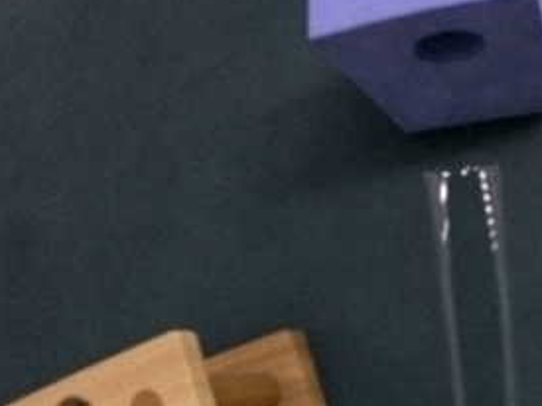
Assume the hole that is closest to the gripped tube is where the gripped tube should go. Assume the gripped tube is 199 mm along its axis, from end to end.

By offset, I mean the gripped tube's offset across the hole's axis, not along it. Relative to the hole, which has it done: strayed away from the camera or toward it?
away
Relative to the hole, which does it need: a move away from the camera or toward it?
toward
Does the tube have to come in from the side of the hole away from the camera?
Yes
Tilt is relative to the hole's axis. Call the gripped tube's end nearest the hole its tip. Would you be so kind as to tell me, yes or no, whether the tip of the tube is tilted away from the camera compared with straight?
No
